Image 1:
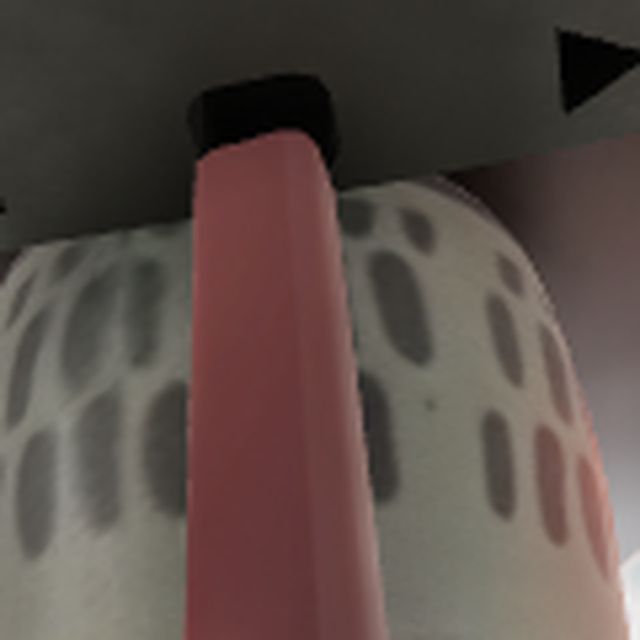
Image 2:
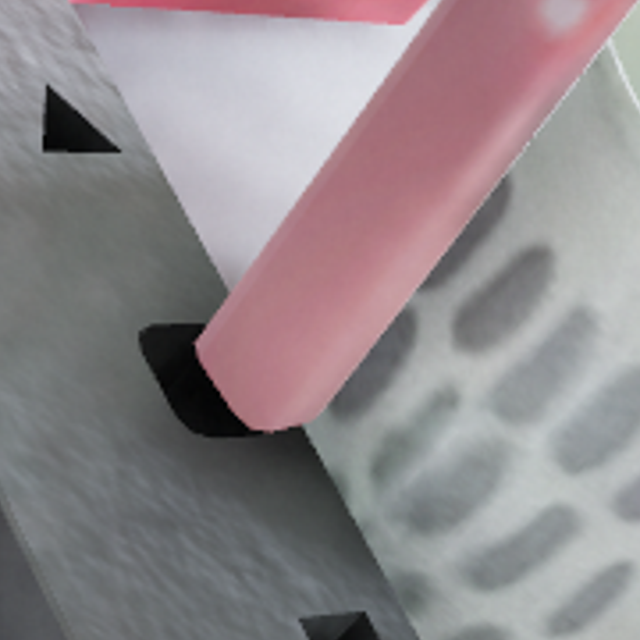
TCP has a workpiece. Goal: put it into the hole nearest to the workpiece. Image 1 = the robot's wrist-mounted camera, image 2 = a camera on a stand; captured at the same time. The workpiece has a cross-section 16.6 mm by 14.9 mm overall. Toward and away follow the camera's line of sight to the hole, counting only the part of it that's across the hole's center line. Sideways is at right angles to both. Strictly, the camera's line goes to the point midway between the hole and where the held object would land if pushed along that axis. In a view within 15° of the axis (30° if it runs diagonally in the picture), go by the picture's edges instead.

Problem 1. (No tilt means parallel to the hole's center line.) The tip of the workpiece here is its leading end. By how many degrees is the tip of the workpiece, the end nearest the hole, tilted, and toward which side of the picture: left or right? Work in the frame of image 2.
3.9° to the right
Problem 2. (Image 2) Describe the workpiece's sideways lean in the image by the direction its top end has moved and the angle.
Left, 3.9°
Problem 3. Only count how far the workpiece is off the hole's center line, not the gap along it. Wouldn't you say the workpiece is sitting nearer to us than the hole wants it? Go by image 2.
No
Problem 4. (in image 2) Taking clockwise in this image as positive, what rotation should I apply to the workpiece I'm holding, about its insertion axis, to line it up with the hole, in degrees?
+6.1°
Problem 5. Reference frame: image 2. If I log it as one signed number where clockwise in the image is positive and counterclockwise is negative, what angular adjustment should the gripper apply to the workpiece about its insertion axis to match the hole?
6.1°
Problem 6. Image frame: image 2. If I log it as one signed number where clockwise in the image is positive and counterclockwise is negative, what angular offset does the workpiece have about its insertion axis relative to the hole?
-6.1°
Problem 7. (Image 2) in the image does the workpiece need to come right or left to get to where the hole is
left
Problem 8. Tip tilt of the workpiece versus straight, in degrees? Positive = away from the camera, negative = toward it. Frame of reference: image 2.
+5.0°
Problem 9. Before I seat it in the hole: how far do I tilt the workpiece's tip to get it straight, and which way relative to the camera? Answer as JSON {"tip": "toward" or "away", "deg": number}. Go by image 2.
{"tip": "toward", "deg": 5.0}
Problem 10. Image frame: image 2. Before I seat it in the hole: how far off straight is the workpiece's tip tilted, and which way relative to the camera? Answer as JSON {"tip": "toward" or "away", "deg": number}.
{"tip": "away", "deg": 5.0}
